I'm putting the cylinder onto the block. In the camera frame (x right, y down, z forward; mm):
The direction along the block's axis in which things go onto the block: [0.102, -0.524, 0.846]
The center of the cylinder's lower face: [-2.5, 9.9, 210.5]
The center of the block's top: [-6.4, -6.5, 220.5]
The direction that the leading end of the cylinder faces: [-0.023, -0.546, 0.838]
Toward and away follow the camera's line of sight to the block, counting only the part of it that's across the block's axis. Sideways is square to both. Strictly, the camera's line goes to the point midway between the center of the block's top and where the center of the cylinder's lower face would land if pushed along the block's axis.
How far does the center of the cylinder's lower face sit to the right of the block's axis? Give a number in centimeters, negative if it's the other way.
+0.7
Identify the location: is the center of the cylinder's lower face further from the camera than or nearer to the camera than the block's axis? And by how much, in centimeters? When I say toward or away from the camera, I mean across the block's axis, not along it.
0.7 cm further
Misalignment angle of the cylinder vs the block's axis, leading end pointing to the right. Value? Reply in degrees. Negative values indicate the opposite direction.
-7
